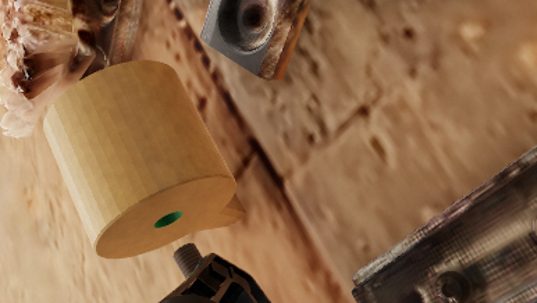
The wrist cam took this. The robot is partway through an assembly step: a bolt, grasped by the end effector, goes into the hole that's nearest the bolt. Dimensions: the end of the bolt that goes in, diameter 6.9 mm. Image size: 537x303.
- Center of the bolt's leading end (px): x=182, y=248
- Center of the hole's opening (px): x=168, y=219
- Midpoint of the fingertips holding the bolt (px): x=206, y=293
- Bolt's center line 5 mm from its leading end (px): x=192, y=264
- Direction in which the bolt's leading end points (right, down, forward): [-0.53, -0.76, 0.38]
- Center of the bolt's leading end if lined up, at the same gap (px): x=180, y=245
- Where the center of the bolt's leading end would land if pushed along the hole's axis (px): x=170, y=223
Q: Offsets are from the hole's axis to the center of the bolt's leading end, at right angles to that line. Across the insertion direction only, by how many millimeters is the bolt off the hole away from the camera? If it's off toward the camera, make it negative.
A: +3 mm
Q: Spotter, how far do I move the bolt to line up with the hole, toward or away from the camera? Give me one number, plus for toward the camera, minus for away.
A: +3 mm
